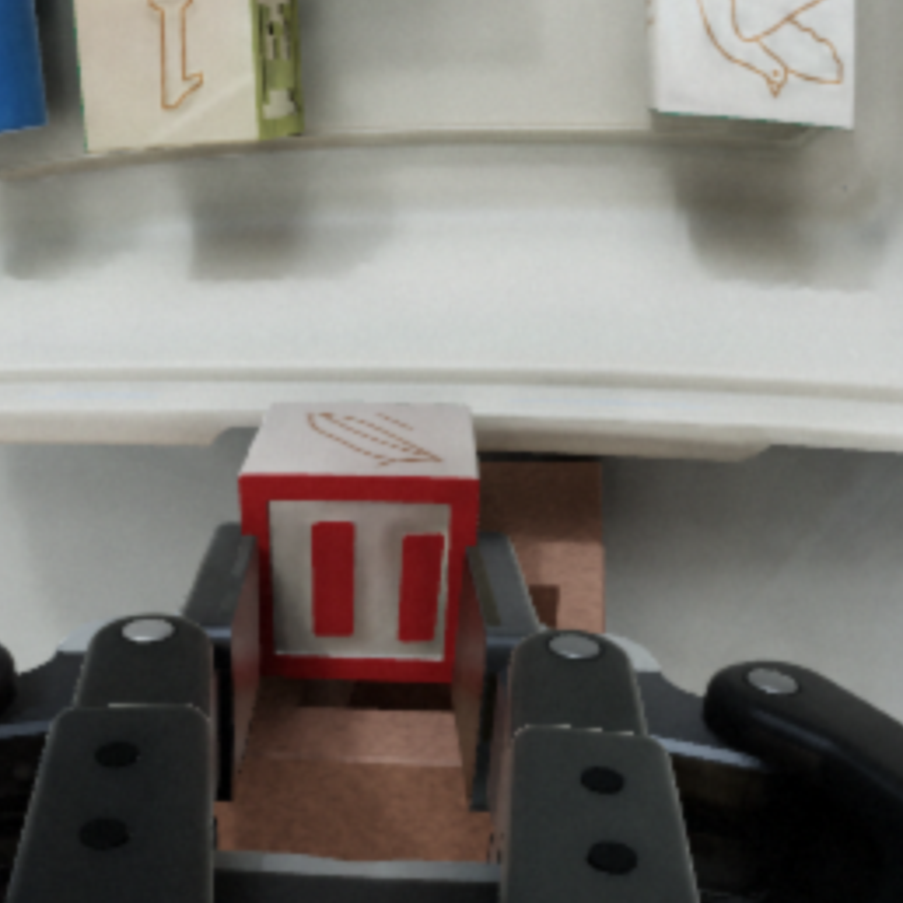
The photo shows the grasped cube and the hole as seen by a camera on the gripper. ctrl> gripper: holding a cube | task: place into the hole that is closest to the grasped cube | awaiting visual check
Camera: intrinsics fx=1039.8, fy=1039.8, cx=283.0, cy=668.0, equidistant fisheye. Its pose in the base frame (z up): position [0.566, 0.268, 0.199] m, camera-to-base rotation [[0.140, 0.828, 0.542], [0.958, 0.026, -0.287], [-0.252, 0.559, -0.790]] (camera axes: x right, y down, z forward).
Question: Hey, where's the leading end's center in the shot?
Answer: (365, 625)

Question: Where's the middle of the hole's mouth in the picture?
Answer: (438, 642)

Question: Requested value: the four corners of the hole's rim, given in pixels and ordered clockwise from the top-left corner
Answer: (348, 583), (559, 585), (550, 715), (298, 707)

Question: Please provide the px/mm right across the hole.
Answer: 6.7

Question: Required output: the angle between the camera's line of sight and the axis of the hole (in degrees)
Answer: 57.6°

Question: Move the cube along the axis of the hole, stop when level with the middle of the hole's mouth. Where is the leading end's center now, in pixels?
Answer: (367, 646)

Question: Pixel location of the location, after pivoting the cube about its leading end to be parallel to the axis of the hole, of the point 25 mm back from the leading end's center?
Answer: (346, 470)

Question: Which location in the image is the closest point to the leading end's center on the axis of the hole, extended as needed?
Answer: (437, 620)

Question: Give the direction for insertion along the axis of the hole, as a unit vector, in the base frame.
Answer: [1.00, 0.00, 0.00]

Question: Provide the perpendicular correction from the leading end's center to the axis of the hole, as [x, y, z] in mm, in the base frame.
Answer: [0.0, 10.6, -1.8]

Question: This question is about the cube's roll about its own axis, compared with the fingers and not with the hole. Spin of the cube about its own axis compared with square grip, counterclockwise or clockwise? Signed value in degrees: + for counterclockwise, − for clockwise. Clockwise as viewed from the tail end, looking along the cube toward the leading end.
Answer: -2.8

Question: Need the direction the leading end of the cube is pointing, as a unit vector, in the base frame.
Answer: [0.99, -0.09, 0.04]

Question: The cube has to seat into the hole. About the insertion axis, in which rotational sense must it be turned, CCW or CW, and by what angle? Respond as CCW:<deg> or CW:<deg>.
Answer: CW:7.6

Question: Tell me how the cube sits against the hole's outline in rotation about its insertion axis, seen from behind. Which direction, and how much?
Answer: Counterclockwise, 7.6 degrees

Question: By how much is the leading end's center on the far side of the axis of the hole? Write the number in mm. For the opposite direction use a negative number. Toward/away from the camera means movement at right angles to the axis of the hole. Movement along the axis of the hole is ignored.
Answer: +0.5

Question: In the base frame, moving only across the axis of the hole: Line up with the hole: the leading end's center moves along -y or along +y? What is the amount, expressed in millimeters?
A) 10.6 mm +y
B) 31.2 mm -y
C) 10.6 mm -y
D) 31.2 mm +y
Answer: A

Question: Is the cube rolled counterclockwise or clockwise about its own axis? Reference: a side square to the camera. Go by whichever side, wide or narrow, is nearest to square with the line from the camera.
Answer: clockwise

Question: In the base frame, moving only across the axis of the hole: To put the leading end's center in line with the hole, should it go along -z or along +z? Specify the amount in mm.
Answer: -z, 1.8 mm

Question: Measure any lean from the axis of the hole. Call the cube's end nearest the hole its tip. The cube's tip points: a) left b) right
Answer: a

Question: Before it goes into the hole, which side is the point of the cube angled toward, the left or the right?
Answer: It's angled toward the left.

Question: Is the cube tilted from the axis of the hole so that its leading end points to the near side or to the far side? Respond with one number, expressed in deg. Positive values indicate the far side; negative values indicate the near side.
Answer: -1.3
